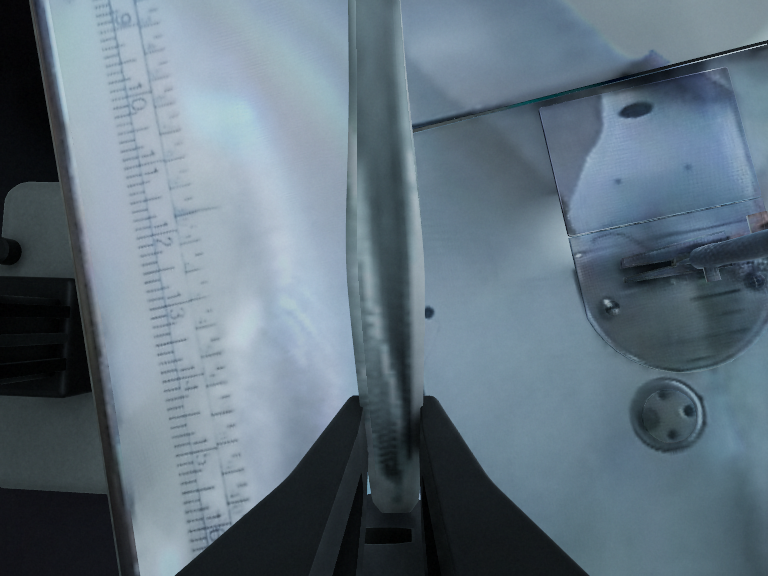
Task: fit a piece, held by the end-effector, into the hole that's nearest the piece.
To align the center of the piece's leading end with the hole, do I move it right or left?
Left
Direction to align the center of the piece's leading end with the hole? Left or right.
Left
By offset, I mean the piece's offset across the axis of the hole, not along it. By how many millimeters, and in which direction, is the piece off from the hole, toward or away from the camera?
5 mm away from the camera
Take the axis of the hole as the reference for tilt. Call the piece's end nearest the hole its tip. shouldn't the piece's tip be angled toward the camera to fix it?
yes
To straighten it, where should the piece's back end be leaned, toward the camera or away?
It should be leaned away from the camera.
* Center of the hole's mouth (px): (384, 535)
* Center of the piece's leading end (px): (395, 506)
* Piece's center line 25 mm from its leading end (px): (394, 451)
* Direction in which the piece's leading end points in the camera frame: [0.03, 0.74, 0.67]
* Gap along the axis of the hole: 4 mm
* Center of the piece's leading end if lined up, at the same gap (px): (383, 523)
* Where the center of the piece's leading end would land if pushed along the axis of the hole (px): (396, 518)
